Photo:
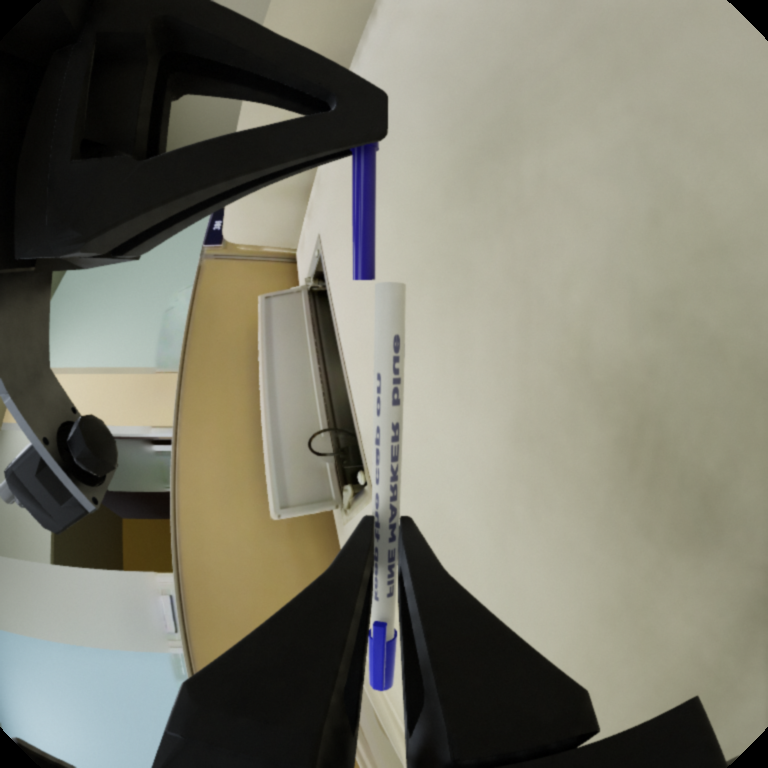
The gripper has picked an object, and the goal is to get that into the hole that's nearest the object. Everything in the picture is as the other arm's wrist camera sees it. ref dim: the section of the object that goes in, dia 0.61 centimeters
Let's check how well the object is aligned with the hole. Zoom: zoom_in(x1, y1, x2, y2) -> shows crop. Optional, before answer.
zoom_in(280, 140, 440, 300)
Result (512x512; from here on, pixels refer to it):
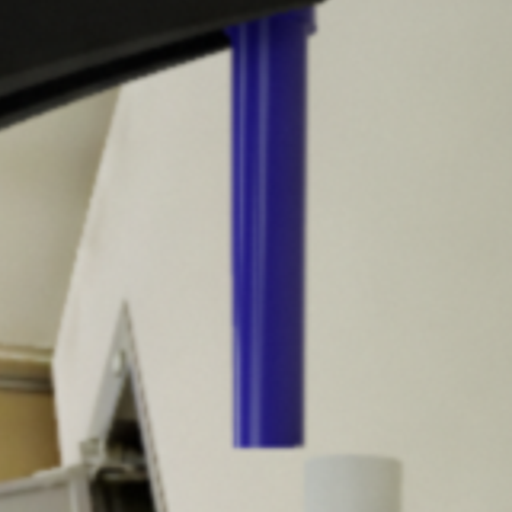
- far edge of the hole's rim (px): [352, 468]
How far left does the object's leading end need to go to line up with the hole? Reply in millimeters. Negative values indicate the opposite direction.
-7.0
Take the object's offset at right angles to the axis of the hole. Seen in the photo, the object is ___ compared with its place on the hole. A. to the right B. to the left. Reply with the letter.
B
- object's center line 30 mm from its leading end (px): [269, 99]
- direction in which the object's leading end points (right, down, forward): [0.00, 0.95, 0.32]
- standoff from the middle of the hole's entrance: 1.2 mm
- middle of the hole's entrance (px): [353, 462]
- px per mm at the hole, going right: 12.1
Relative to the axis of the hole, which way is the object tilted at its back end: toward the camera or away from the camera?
toward
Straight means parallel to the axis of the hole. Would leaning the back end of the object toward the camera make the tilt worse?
Yes
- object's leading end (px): [269, 447]
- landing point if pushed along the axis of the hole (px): [269, 461]
